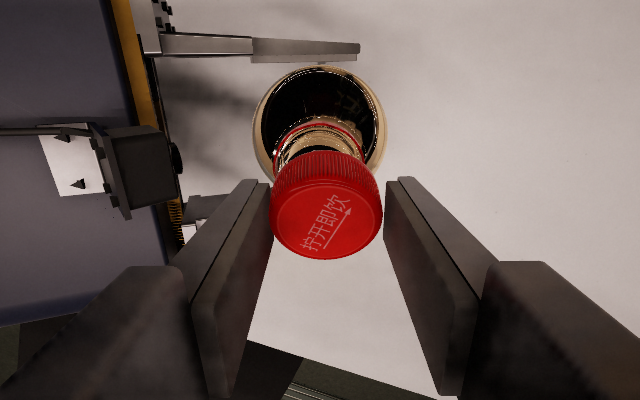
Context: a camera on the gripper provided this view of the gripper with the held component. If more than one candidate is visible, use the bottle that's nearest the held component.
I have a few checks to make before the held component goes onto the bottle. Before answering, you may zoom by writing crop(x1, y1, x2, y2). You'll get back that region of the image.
crop(240, 100, 410, 270)
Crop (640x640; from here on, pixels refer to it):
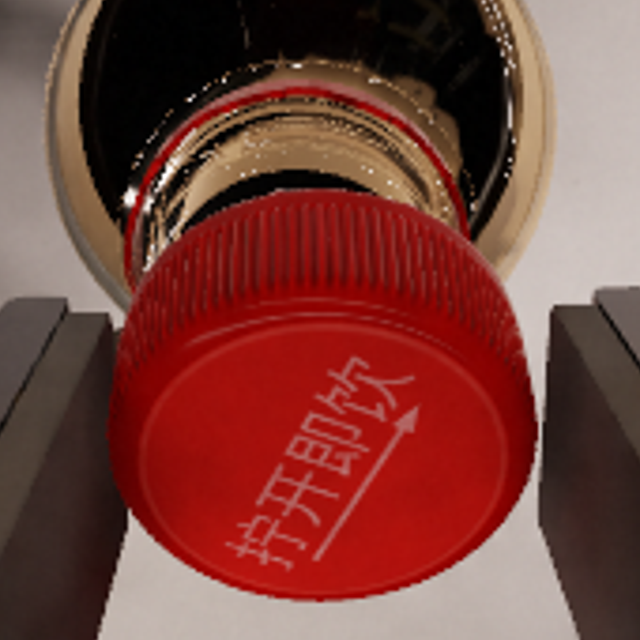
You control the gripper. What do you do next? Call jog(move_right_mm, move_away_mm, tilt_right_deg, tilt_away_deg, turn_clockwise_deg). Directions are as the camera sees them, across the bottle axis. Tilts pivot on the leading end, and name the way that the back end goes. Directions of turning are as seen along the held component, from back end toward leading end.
jog(-1.7, -2.5, 0, -16, 0)
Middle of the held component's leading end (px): (319, 357)
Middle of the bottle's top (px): (296, 308)
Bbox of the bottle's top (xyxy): [137, 149, 458, 451]
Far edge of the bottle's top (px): (297, 453)
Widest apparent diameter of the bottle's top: 322 px
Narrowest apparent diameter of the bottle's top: 300 px
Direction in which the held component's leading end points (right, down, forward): [-0.01, -0.62, 0.78]
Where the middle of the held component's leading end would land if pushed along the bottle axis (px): (319, 337)
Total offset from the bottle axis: 3 mm
